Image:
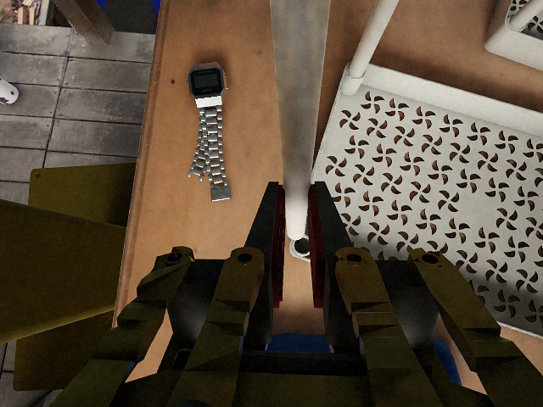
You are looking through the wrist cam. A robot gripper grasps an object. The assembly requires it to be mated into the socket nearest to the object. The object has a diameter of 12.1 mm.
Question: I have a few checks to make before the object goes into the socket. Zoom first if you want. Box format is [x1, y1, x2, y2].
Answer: [240, 180, 340, 280]
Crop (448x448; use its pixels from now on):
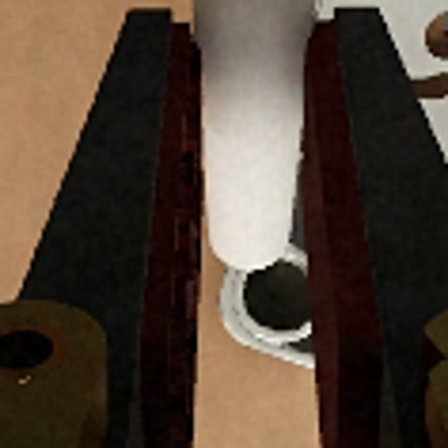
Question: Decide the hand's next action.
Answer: Tilt the object's rear end 4° right and 12° down in the image, pivoting on its leading end. Move the object 6.6 mm right and 8.1 mm down in the image. Then slide it straight in.
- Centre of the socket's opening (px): (280, 292)
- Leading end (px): (249, 231)
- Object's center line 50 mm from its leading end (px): (251, 105)
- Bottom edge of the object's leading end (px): (249, 270)
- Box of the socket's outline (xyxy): [243, 255, 318, 330]
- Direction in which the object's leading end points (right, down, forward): [0.07, 0.38, 0.92]
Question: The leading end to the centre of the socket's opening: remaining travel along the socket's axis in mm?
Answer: Unclear when looking along the axis: probably 14 to 38 mm. A look from the side would help.
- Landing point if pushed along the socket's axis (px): (239, 242)
